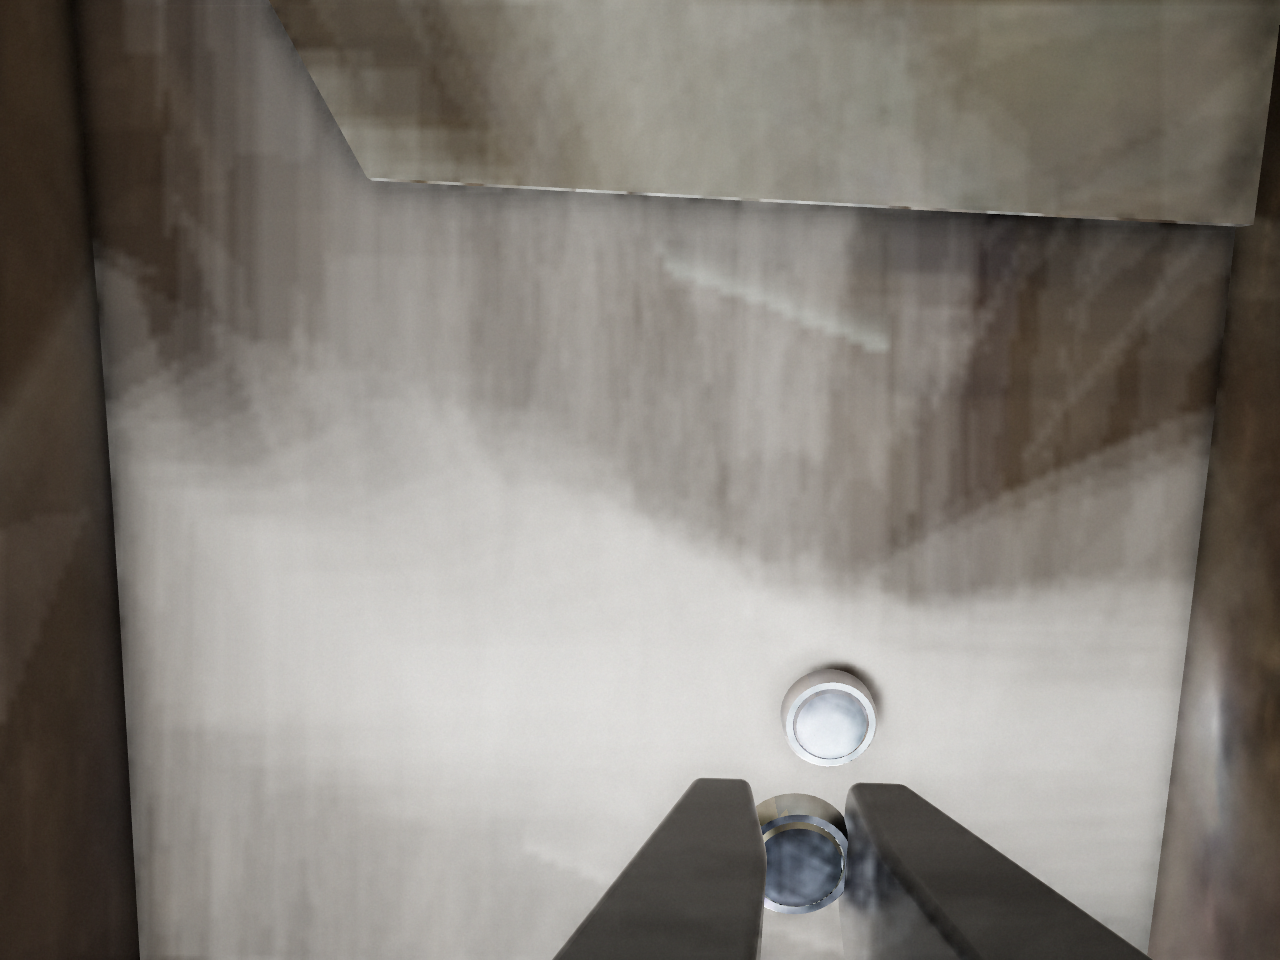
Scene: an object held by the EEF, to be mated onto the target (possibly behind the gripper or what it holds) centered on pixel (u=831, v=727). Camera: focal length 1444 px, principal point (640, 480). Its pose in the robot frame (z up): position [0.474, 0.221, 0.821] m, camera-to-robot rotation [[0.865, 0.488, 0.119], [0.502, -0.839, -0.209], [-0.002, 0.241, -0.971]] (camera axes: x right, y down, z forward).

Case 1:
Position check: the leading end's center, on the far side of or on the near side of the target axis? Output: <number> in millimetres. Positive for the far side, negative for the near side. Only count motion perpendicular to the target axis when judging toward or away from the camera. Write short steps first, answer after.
Leading end at (792, 843), target at (831, 727)
Gap along the axis ≈ 24.5 mm
Pushed straight on, it lands at (765, 713)
Its miss has a component of 29.7 px to the near side
Scale that way ≈ 10.18 px/mm
Offset = 29.7 / 10.18 = 2.9 mm
So: -2.9

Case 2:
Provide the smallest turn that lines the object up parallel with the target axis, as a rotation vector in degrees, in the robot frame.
[-2, -1, 0]

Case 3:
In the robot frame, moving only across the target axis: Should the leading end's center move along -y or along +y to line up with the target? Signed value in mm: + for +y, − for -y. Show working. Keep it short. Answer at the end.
Move right ≈ 5.5 mm, along [0.71, 0.71, 0.00]
Move to the far side ≈ 2.9 mm, along [0.71, -0.71, 0.00]
y: 5.5 × 0.71 + 2.9 × -0.71 = 1.8 mm
So: 1.8

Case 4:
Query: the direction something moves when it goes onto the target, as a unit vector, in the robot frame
[0.00, 0.00, -1.00]

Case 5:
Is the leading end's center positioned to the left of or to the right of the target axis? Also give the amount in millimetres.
5.5 mm left

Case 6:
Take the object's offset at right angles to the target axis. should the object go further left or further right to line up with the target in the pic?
further right

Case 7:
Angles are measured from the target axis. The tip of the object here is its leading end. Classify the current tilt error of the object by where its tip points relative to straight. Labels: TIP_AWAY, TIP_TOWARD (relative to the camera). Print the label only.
TIP_TOWARD

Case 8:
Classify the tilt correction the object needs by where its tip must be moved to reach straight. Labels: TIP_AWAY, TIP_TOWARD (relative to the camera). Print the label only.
TIP_AWAY
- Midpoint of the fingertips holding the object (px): (778, 846)
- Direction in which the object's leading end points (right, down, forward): [0.00, -0.28, 0.96]
